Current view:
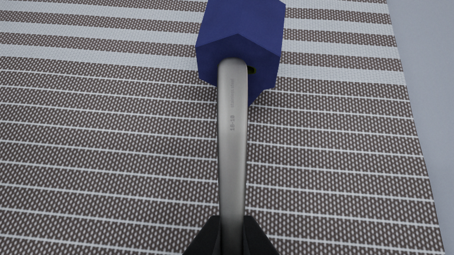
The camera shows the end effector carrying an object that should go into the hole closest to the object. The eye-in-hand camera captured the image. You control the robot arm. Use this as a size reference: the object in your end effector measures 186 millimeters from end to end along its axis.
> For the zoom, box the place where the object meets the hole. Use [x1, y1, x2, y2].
[160, 20, 300, 160]
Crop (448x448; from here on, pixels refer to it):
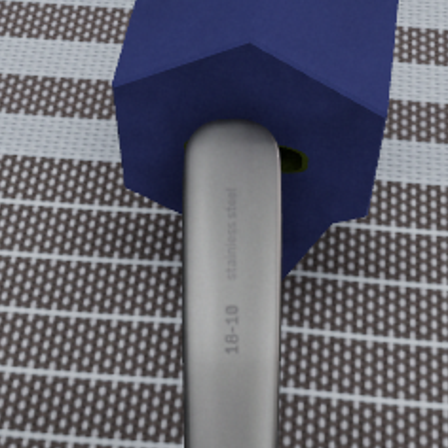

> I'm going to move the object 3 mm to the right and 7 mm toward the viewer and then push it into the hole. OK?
No. That move goes the wrong way. Tilt the object's back end 9° to the left and 5° toward the viewer, pivoting on its leading end. Move the object 3 mm to the right and 7 mm away from the viewer. Then guide it straight in.

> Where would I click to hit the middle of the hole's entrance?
(245, 155)

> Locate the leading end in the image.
(232, 120)

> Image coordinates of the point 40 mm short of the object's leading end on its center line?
(231, 382)

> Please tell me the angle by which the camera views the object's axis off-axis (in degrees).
52°

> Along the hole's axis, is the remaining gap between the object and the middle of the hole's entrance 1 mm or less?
yes

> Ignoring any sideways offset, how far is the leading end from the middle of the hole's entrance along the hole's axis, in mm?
0 mm

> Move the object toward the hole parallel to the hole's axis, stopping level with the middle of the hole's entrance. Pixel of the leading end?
(232, 119)

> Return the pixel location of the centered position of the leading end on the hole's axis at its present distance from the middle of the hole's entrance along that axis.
(245, 156)

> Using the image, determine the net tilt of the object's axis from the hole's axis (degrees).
10°
